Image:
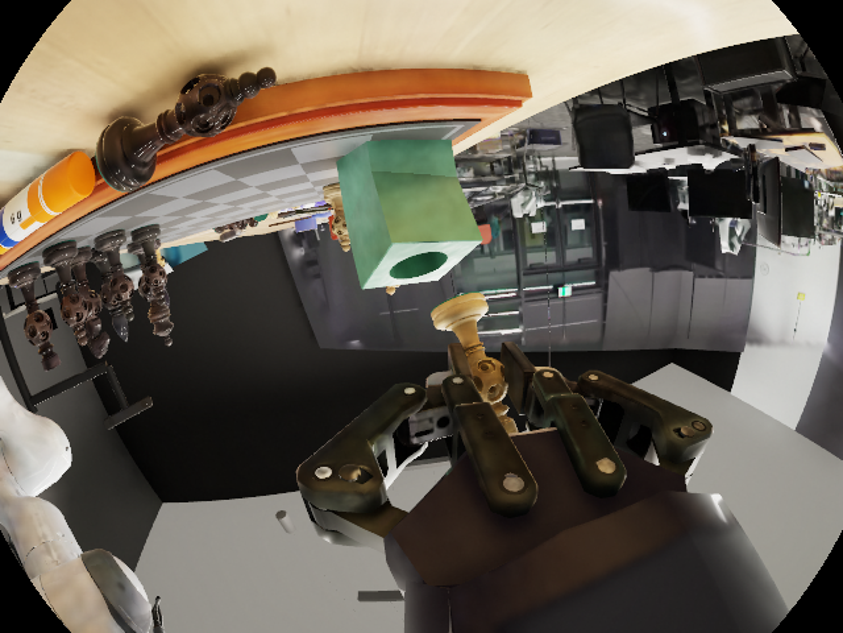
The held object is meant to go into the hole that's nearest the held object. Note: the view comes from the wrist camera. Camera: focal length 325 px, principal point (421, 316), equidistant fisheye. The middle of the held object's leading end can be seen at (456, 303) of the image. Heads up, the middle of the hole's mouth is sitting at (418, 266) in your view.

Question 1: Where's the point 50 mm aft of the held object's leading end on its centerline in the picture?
(488, 393)

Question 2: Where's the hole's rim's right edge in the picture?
(448, 256)

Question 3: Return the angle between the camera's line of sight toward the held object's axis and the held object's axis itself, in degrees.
75°

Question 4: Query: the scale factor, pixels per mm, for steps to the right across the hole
1.8

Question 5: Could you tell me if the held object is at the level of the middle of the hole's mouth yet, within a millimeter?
no

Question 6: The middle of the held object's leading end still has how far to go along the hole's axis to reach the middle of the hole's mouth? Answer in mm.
26.9 mm

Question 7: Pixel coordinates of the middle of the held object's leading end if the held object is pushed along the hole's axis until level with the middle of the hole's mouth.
(441, 258)

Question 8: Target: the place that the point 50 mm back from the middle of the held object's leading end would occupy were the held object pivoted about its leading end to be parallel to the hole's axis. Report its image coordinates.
(485, 393)

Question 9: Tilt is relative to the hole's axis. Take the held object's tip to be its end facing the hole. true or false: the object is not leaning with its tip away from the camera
false

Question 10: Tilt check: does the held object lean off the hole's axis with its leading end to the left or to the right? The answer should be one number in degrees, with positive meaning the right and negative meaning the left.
-2

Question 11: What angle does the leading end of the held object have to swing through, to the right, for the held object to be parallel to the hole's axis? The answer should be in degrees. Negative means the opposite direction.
2

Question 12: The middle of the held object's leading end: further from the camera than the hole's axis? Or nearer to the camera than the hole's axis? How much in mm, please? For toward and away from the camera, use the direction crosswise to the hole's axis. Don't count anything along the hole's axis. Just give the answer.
nearer, 1.0 mm
